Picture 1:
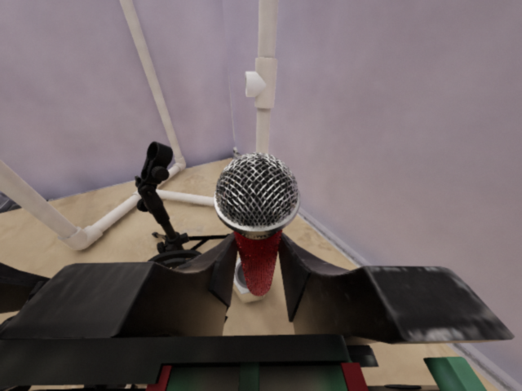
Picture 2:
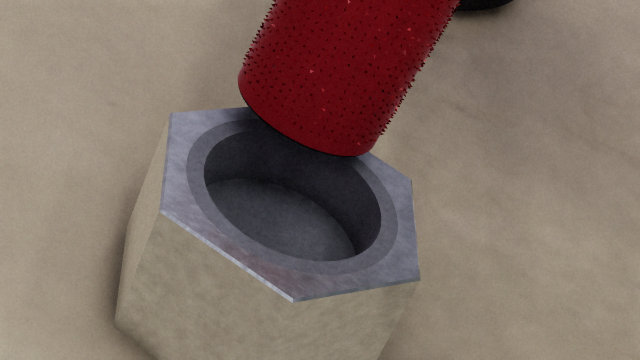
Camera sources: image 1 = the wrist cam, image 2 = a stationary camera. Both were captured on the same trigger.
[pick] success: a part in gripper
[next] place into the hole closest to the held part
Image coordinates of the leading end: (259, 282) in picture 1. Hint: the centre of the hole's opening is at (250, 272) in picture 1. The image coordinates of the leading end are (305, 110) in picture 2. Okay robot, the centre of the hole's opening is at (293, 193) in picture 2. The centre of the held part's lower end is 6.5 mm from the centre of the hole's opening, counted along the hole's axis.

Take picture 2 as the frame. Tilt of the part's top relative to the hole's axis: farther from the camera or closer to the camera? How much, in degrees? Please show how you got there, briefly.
If it were straight, the part would be seen about 56° from end-on
It's seen about 64° from end-on
Its top leans 64 - 56 = 8° farther from the camera, so its leading end points closer to the camera
Final answer: 8 degrees farther
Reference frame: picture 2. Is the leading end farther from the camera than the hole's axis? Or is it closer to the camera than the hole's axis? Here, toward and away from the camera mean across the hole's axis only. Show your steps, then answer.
Picture 2: leading end at (305, 110), hole at (293, 193)
Picture 1: leading end at (259, 282), hole at (250, 272)
Let g be the gap along the axis, d the offset away from picture 2's camera, and s the offset to the right in picture 2
s ≈ -5.7 mm
In picture 2 it looks 19.7 mm out along the axis: 0.79 g + 0.61 d + 0.01 s = 19.7
In picture 1 it looks -16.2 mm out along the axis: 0.43 g - 0.86 d - 0.28 s = -16.2
Solving: g = 6.5 mm, d = 24.0 mm
Final answer: Farther
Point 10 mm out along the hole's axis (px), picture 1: (250, 269)
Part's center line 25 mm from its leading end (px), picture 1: (258, 278)
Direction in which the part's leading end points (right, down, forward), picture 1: [0.00, 0.68, 0.73]
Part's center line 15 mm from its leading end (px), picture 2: (332, 61)
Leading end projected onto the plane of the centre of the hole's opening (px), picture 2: (296, 130)
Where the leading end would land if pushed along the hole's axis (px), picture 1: (259, 284)
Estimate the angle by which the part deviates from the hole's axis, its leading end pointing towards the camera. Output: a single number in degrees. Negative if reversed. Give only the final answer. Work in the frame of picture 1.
-9
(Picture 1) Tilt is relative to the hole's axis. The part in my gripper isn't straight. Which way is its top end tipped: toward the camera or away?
Toward the camera.
